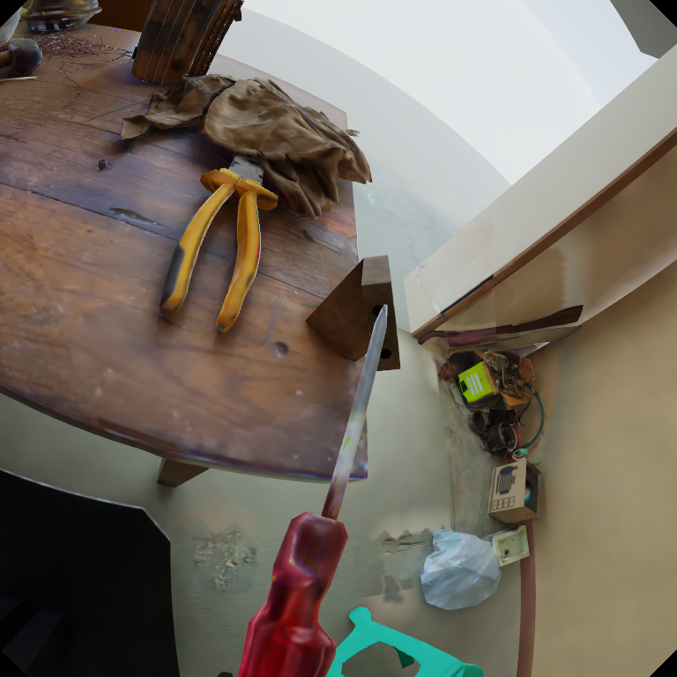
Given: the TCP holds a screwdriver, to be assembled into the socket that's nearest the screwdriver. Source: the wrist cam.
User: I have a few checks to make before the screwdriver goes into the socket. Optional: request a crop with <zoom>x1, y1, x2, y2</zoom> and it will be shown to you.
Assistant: <zoom>340, 260, 440, 360</zoom>
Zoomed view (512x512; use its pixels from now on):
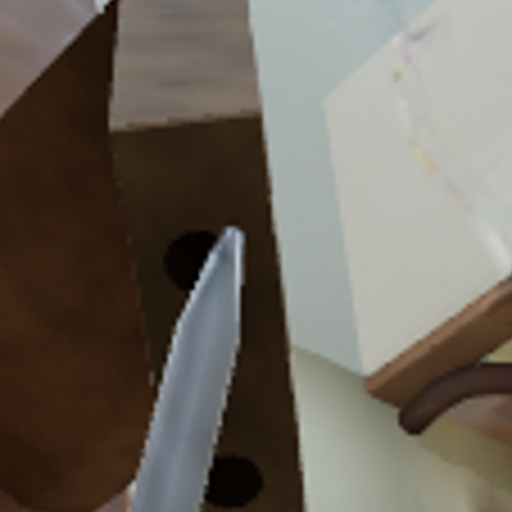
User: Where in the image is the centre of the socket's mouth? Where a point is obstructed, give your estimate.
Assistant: (199, 263)
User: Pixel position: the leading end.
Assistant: (231, 234)
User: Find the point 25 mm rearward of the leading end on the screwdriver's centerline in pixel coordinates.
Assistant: (174, 452)
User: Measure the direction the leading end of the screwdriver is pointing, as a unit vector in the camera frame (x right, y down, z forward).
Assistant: [0.28, -0.78, 0.56]
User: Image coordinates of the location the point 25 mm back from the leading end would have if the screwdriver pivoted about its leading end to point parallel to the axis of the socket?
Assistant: (239, 385)
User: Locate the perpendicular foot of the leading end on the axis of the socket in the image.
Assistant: (199, 276)
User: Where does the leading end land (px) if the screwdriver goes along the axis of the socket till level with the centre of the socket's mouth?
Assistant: (230, 221)
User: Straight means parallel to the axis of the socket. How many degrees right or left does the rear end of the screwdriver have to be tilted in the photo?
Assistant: 12.6° right.
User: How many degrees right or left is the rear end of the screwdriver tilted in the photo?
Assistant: 12.6° left.
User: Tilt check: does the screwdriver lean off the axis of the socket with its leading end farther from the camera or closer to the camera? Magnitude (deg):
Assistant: closer, 18.2°
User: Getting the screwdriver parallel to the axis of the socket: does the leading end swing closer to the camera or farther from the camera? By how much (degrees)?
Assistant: farther, 18.2°
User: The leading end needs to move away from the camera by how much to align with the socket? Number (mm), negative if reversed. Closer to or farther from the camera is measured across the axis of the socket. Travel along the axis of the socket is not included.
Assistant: 4.3
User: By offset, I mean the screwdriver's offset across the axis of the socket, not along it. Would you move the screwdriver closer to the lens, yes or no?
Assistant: No
